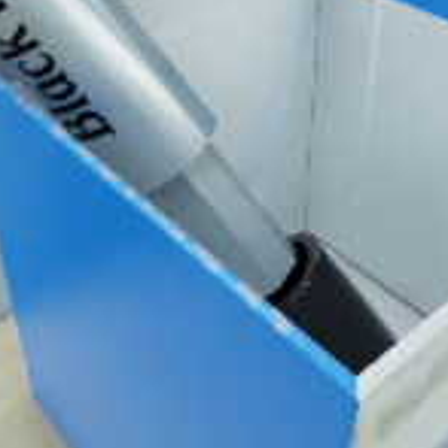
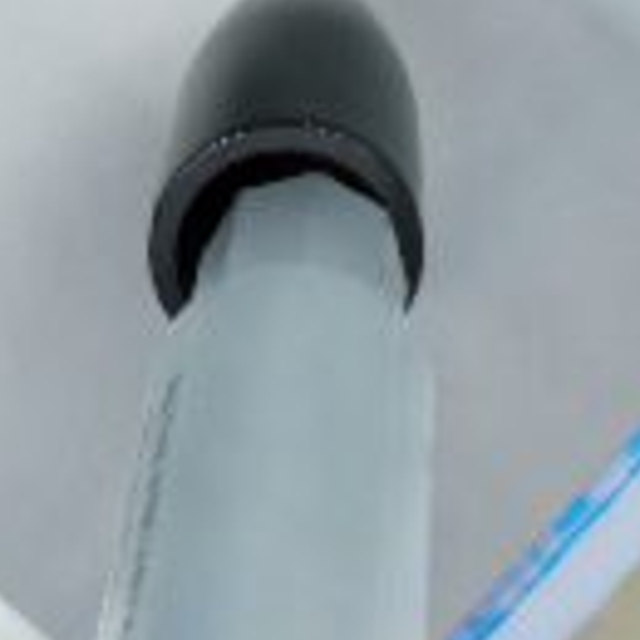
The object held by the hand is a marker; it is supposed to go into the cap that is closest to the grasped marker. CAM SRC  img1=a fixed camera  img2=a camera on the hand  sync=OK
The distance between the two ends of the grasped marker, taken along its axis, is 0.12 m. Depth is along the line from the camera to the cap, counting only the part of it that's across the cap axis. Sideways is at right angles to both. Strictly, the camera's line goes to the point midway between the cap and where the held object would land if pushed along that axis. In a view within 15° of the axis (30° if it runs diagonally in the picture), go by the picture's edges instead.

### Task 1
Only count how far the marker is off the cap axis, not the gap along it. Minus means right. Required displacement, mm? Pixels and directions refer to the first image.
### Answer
-1.0 mm
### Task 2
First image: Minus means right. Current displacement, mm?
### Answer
1.0 mm
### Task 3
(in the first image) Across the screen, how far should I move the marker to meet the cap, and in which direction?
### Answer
1.0 mm to the right
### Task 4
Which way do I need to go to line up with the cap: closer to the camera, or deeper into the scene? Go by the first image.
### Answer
Deeper into the scene.
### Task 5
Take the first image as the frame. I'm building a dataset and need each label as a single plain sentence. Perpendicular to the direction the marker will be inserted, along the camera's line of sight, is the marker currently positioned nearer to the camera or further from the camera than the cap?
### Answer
It is positioned nearer to the camera.
